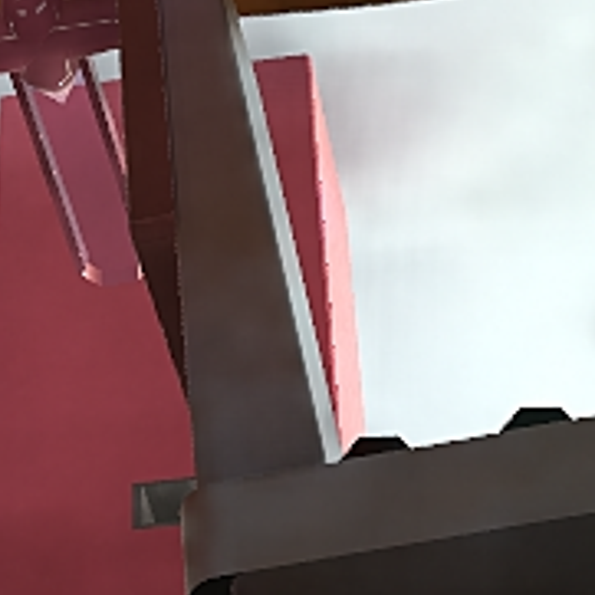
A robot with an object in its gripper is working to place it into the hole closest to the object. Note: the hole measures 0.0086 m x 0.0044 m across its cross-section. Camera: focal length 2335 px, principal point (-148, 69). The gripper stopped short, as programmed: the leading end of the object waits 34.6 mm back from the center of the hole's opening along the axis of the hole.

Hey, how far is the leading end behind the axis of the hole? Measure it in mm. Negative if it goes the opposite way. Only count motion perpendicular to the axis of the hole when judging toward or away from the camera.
-1.8

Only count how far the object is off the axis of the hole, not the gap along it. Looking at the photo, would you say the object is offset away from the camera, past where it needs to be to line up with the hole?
No

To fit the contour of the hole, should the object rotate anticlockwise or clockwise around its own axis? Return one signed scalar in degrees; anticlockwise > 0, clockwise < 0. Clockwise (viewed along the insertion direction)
-1

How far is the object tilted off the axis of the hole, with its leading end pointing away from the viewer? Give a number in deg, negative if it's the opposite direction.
-9

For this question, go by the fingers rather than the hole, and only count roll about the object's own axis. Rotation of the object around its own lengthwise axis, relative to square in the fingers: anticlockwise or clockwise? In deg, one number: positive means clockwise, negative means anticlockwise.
2

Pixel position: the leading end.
(120, 276)

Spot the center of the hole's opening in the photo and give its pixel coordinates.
(187, 500)

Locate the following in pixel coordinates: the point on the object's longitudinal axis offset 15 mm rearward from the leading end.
(74, 137)

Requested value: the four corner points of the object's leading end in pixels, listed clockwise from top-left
(88, 274), (153, 263), (152, 278), (88, 289)

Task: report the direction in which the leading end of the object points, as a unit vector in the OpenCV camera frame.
[0.31, 0.80, 0.52]

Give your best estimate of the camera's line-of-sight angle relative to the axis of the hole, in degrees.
37

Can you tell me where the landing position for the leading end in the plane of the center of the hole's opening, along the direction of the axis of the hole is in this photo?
(198, 513)
